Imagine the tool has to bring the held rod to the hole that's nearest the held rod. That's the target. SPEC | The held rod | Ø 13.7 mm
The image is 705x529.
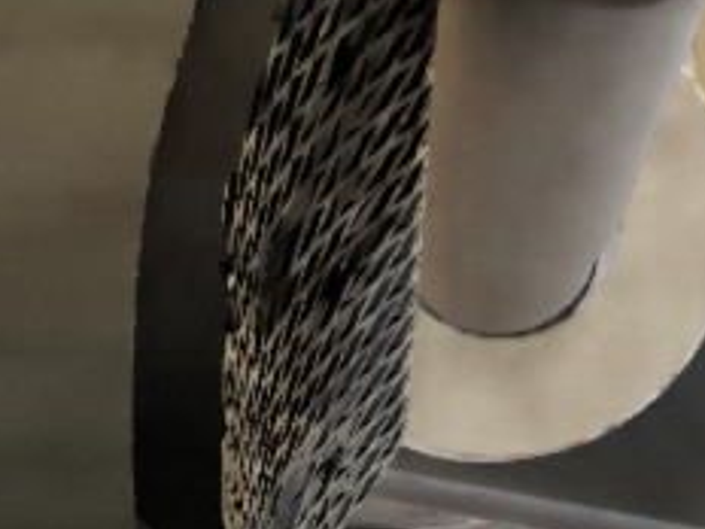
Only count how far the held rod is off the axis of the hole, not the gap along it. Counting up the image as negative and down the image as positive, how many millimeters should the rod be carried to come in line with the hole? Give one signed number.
-2.5 mm
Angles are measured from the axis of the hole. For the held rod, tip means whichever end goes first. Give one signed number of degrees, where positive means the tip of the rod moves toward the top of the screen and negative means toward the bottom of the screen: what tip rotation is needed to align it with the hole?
7
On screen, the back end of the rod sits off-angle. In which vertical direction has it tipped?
Up
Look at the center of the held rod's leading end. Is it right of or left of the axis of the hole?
left
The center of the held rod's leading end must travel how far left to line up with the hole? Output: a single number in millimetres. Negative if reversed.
-0.7
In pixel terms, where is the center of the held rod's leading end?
x=498, y=232
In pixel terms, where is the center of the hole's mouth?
x=501, y=214
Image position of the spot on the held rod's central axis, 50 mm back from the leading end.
x=545, y=45
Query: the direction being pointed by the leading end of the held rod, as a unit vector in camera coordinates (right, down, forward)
[-0.11, 0.40, 0.91]
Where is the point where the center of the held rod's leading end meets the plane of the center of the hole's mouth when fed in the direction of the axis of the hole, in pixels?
x=491, y=251
